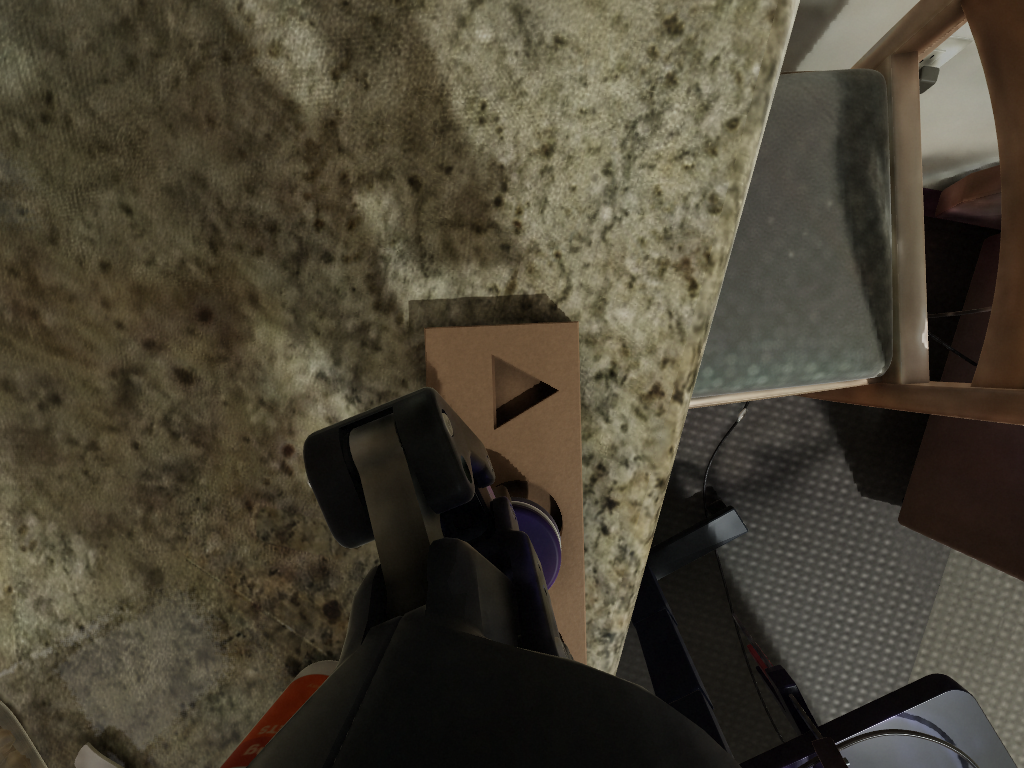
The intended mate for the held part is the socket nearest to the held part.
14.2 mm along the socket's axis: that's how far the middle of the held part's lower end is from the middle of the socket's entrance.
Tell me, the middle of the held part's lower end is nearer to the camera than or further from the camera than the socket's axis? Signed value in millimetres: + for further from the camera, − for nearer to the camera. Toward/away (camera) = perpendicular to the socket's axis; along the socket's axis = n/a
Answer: +2.9

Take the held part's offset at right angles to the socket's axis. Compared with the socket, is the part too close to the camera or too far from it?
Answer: Too far

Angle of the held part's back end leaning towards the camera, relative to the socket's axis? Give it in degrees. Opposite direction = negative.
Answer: +1
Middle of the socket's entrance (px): [518, 523]
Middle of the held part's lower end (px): [514, 542]
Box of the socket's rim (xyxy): [475, 480, 562, 566]
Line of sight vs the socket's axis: 22°
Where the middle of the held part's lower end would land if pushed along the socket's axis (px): [517, 529]
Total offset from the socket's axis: 2.9 mm
